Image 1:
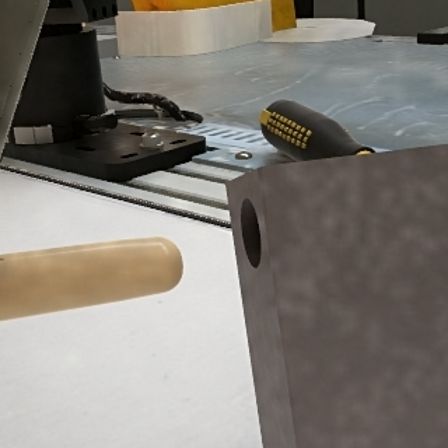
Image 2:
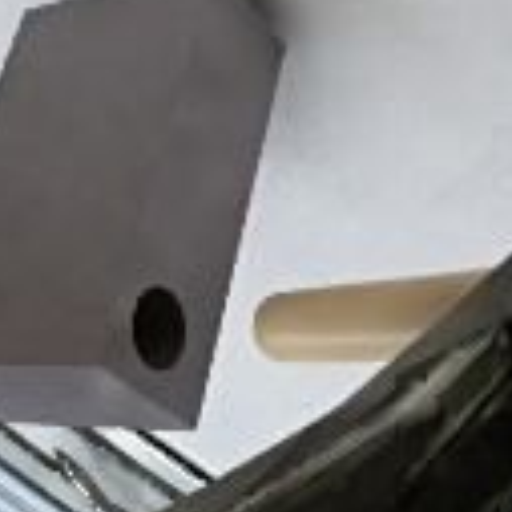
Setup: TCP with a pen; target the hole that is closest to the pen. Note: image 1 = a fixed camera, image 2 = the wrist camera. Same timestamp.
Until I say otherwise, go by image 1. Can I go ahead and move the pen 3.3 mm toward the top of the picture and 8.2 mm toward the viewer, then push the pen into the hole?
Yes. It's already straight, so go ahead.
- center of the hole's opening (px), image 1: [250, 233]
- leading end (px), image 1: [181, 261]
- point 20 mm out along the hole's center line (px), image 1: [138, 249]
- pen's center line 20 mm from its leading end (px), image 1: [71, 277]
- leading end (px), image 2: [260, 328]
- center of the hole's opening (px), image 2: [159, 328]
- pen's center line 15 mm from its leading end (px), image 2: [351, 323]
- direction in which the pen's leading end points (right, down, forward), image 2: [-0.85, 0.21, 0.48]
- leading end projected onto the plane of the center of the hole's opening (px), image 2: [195, 331]
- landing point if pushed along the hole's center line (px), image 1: [242, 252]
